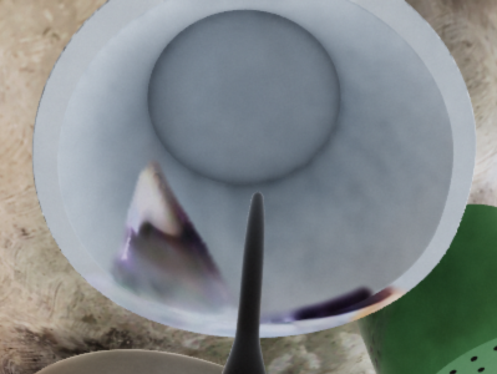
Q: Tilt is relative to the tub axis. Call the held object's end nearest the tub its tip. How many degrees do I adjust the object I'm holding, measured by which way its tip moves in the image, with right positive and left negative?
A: -5°

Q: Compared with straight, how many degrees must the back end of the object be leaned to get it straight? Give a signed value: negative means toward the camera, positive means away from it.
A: +6°

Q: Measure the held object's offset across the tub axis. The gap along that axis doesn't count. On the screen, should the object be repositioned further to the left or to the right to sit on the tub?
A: It should be repositioned further to the right.

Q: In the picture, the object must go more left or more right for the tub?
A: More right

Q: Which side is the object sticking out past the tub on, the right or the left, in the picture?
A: left
